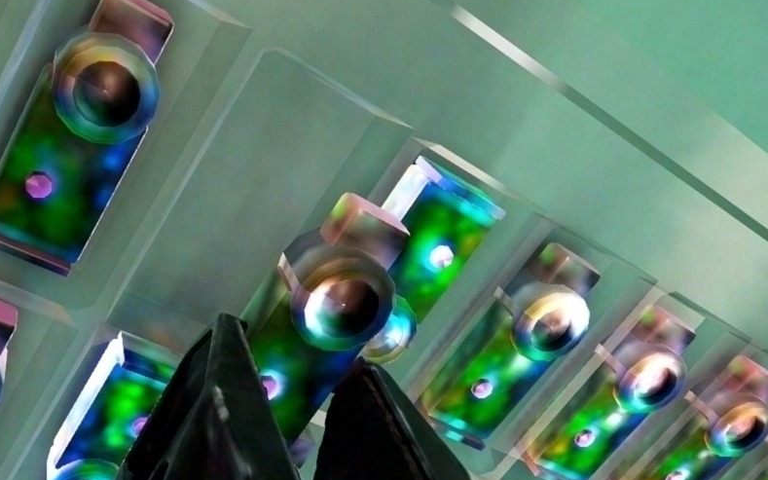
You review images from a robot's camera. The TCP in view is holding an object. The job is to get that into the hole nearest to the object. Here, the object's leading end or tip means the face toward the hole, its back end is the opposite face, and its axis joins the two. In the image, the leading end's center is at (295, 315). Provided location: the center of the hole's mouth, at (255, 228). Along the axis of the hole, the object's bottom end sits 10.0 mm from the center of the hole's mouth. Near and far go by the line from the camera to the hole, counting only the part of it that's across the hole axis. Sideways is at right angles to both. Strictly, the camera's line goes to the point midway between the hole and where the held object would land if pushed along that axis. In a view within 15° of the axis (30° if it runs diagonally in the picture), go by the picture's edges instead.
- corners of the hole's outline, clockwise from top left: (271, 39), (415, 129), (243, 379), (104, 322)
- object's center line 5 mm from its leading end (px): (305, 336)
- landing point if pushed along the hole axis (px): (277, 276)

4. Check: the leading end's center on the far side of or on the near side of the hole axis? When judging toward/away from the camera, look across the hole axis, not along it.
far side

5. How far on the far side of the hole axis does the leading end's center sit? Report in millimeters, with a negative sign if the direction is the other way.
8
